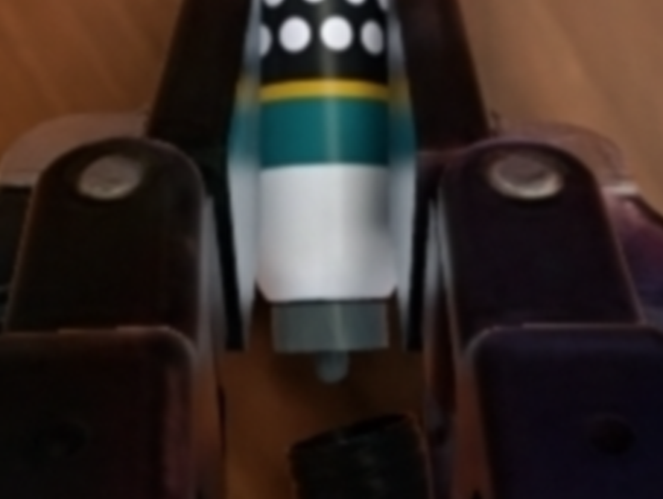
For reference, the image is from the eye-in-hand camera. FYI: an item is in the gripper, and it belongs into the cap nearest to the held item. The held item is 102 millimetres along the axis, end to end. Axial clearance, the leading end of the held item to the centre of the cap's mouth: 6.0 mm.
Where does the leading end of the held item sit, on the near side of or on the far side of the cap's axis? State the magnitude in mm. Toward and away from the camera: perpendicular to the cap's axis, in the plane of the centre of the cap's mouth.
Unclear from this view: probably between 5.0 mm to the near side and 7.0 mm to the far side. A closer look or another angle would help.
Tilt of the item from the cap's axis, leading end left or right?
Left
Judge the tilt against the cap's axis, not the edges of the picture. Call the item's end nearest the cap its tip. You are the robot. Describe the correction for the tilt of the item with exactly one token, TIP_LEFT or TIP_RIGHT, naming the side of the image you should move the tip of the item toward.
TIP_RIGHT
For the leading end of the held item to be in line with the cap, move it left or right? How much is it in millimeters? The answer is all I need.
0.2 mm right
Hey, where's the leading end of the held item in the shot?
(332, 382)
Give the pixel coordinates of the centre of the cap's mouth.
(348, 432)
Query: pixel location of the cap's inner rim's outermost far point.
(346, 425)
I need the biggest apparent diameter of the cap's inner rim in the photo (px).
125
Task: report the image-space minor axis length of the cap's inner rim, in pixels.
15
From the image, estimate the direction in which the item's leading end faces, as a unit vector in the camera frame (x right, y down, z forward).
[0.04, 1.00, 0.07]
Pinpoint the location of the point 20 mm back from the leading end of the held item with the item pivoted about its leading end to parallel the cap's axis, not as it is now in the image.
(281, 208)
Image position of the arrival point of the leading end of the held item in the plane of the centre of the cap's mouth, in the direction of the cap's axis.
(346, 433)
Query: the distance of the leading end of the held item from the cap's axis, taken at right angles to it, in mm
0.3
